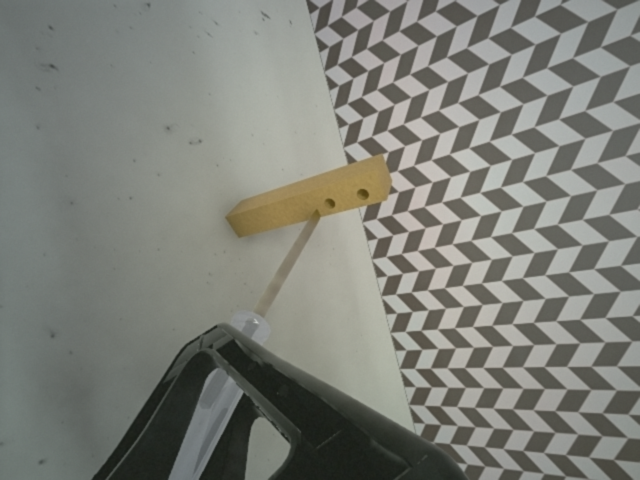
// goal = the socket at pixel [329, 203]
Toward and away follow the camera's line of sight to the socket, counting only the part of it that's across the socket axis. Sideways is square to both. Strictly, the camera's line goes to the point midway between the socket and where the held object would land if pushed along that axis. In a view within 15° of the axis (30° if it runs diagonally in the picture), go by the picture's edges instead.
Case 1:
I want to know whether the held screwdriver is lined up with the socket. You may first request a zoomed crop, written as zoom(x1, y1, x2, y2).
zoom(270, 190, 370, 290)
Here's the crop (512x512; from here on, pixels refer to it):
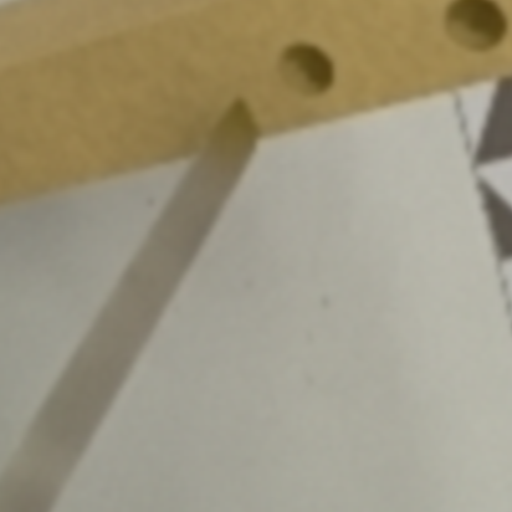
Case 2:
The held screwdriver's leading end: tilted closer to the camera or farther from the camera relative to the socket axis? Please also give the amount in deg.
0°
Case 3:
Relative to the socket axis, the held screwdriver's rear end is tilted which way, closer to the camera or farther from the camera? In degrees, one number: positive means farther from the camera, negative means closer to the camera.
0
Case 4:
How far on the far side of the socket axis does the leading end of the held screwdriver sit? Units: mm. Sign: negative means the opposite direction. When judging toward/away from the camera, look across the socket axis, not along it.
6
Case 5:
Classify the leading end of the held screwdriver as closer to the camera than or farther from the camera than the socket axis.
farther
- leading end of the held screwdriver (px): (248, 114)
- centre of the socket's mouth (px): (305, 69)
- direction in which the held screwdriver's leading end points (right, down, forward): [0.31, -0.59, 0.75]
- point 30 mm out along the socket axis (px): (204, 248)
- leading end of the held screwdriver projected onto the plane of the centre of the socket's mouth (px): (257, 100)
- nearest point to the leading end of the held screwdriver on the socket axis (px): (297, 84)
